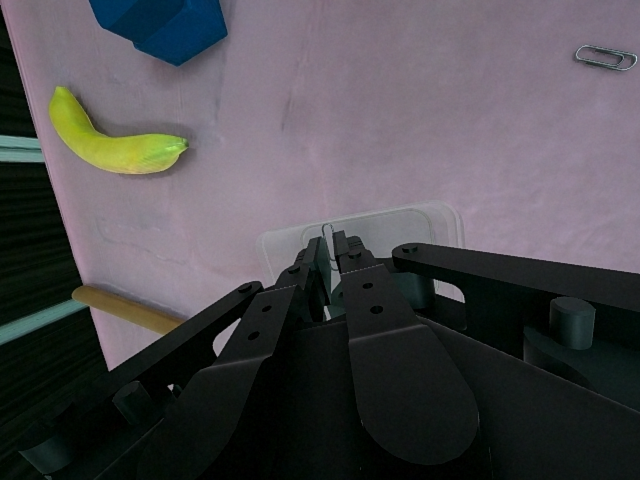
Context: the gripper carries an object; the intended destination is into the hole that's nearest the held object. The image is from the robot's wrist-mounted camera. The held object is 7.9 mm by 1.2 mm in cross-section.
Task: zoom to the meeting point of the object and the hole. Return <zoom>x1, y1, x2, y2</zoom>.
<zoom>270, 220, 380, 330</zoom>
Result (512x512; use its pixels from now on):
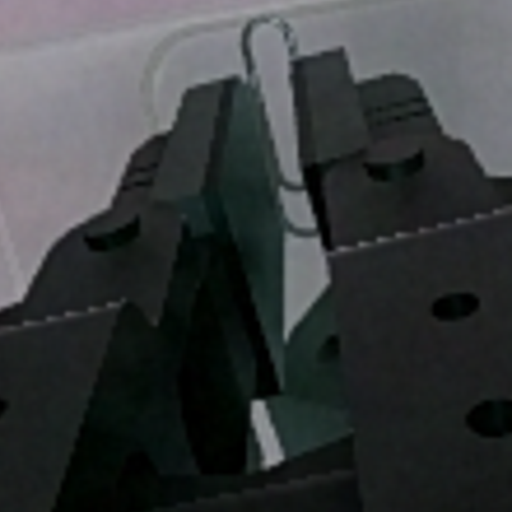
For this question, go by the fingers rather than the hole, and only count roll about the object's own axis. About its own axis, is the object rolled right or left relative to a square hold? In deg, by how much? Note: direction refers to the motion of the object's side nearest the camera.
Can't tell exactly from this view: probably between 8° left and 27° right. A closer look or another angle would help.
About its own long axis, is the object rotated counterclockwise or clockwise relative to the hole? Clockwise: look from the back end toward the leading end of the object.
counterclockwise
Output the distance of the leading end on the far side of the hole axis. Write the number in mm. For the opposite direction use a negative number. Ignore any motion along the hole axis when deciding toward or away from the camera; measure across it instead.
-2
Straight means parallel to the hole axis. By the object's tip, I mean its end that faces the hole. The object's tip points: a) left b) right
a
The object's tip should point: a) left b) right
b
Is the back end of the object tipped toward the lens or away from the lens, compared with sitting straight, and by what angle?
Away from the lens, 12°
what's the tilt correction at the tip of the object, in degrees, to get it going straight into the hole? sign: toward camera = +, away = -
-12°
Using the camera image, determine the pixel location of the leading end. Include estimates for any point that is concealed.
(314, 237)
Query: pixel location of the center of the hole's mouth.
(368, 342)
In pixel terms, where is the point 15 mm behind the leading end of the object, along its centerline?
(284, 120)
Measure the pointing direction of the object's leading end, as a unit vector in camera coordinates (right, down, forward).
[0.25, 0.97, -0.01]
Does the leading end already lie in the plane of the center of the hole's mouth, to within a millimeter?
no
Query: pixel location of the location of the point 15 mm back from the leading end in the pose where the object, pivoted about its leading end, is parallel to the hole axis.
(276, 126)
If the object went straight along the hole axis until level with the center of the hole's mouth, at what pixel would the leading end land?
(354, 353)
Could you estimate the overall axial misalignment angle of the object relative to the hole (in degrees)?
13
